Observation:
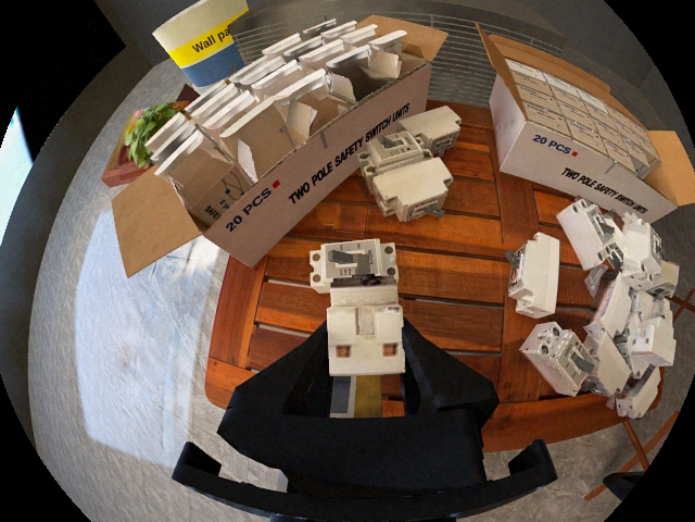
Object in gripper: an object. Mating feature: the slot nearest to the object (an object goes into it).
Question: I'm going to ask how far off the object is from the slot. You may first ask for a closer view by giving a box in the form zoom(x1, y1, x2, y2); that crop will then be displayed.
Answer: zoom(240, 170, 560, 490)
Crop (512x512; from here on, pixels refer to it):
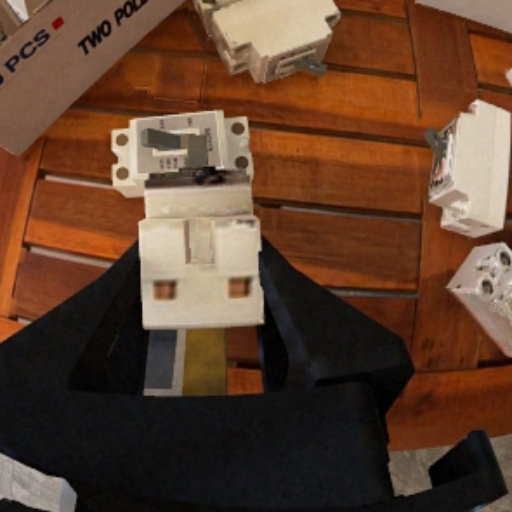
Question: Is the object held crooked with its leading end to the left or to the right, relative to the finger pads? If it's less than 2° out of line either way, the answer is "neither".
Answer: neither
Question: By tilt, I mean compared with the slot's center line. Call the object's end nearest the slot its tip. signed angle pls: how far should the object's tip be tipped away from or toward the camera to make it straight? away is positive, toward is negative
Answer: +12.6°
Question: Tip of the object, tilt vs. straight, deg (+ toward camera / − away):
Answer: 12.6°
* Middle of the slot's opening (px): (138, 329)
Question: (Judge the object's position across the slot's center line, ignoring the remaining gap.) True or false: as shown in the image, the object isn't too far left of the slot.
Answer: True
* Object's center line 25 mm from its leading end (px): (202, 233)
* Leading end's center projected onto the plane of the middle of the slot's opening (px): (206, 338)
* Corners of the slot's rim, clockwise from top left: (117, 289), (186, 289), (170, 389), (69, 382)
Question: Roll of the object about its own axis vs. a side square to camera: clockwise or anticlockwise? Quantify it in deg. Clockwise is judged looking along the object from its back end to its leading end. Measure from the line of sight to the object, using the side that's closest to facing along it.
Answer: 1.3° clockwise
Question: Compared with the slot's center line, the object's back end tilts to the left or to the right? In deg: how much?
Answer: 0.6° right
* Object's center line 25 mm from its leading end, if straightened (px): (203, 236)
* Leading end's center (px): (205, 295)
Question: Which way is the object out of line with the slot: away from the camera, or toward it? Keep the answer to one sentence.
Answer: It is out of line toward the camera.
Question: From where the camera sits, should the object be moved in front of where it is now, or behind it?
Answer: behind
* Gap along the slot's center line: 20.8 mm
